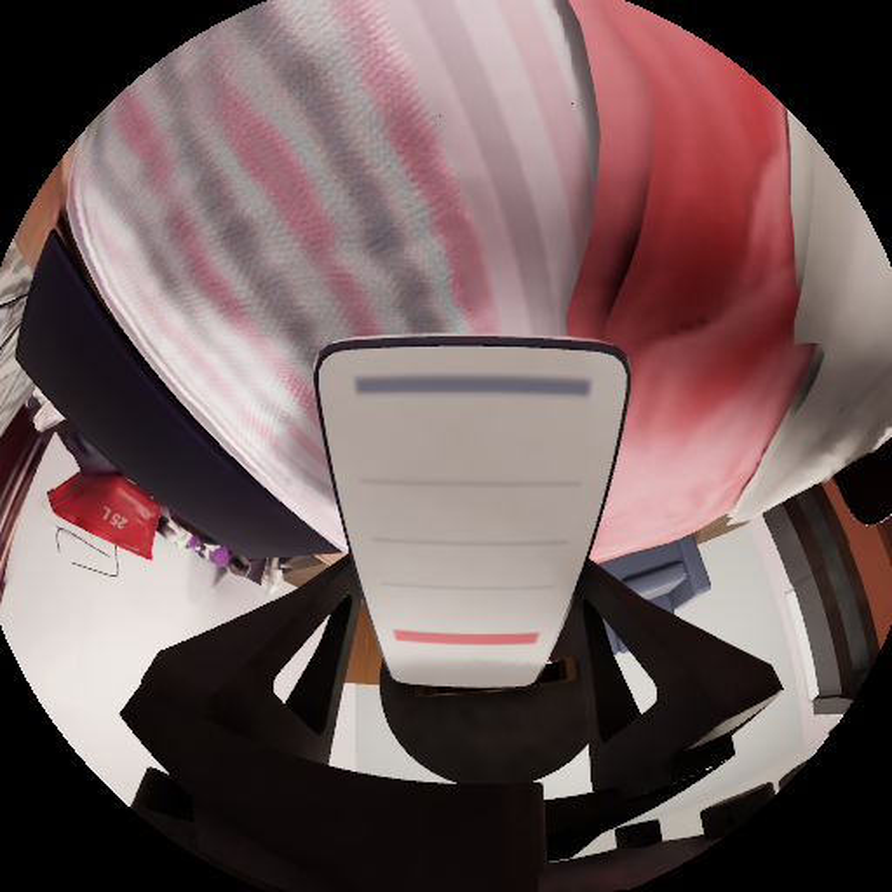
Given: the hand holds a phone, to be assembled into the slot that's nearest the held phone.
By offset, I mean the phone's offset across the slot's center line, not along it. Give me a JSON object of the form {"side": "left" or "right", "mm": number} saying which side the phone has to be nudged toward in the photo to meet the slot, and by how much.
{"side": "right", "mm": 15}
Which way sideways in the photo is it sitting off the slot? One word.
left
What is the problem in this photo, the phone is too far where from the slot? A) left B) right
A
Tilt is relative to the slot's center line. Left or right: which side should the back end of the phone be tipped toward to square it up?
Left
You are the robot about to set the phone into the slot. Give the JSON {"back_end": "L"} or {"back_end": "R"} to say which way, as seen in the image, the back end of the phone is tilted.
{"back_end": "R"}
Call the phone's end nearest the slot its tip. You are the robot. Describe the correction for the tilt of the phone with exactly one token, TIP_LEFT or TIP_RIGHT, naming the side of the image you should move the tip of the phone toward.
TIP_RIGHT
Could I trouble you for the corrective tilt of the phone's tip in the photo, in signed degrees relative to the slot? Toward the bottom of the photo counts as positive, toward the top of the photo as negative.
-24°
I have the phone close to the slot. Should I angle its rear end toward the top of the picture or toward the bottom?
Bottom
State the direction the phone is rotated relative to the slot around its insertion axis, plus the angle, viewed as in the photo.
clockwise, 4°
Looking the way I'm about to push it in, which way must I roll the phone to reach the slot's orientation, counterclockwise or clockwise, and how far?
Counterclockwise, 4°.
